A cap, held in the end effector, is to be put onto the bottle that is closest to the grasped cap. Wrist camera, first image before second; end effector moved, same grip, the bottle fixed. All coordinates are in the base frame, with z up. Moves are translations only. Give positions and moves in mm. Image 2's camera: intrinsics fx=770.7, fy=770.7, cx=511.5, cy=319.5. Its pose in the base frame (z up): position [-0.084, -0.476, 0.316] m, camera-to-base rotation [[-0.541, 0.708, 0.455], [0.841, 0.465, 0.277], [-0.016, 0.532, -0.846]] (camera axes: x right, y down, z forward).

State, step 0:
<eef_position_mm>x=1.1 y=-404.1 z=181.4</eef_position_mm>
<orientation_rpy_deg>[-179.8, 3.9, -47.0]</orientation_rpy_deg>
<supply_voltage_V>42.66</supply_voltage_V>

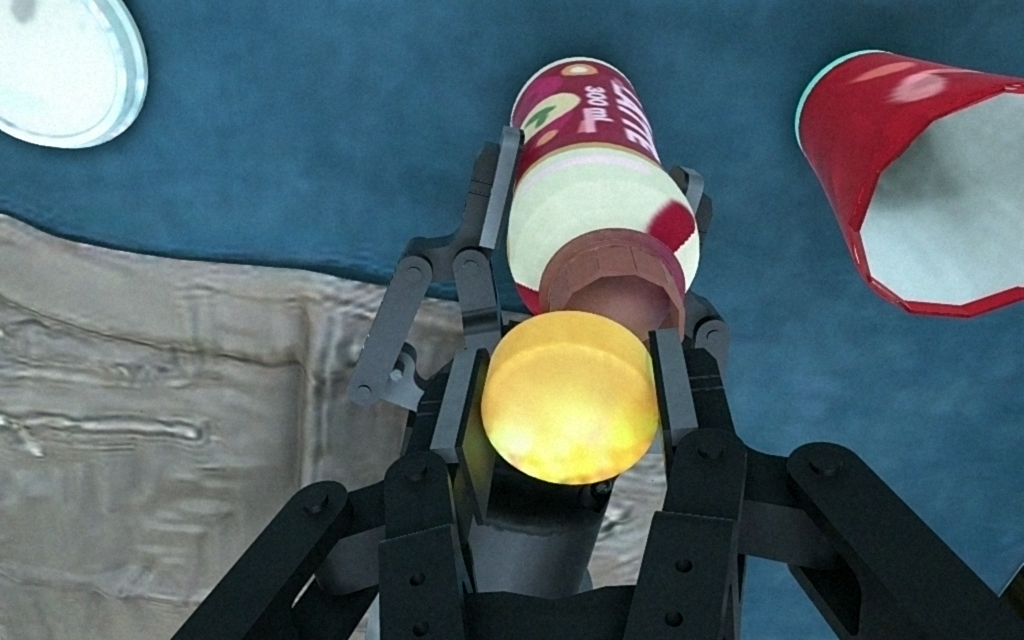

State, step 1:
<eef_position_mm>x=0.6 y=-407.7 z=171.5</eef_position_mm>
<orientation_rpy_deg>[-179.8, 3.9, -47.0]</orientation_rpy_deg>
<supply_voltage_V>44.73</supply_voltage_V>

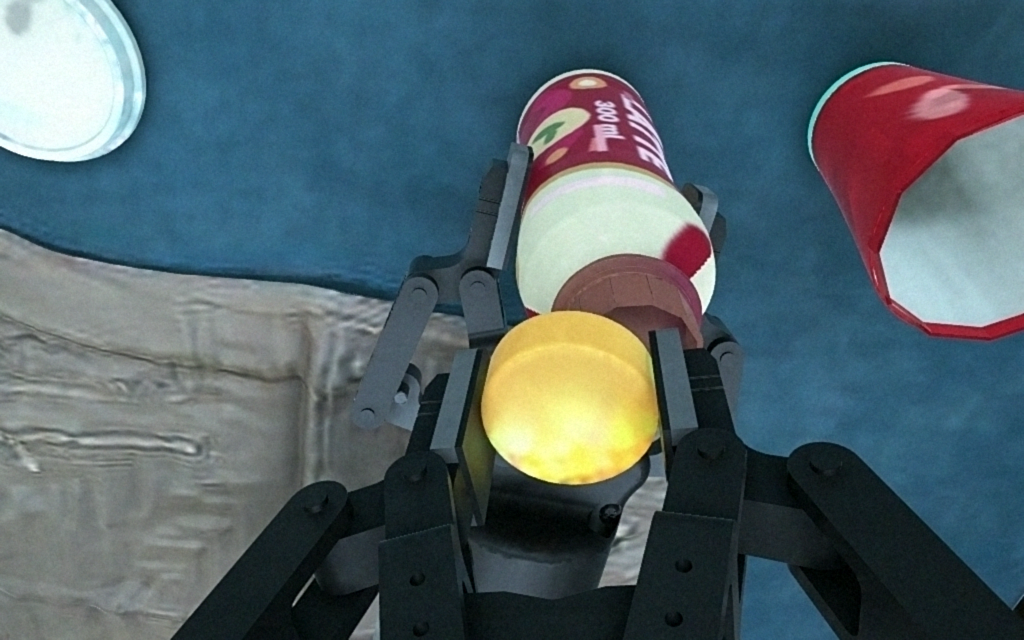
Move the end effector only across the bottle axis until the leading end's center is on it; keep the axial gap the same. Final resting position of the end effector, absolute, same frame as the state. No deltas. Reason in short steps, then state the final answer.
Now at x=0.6 y=-407.7 z=171.5
Move by x=-9.6 y=11.0 z=0.0
x: 0.6 - 9.6 = -9.0
y: -407.7 + 11.0 = -396.7
z: 171.5 + 0.0 = 171.5
So: x=-9.0 y=-396.7 z=171.5
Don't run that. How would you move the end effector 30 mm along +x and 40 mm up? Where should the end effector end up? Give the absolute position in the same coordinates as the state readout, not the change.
x=30.6 y=-407.7 z=211.5
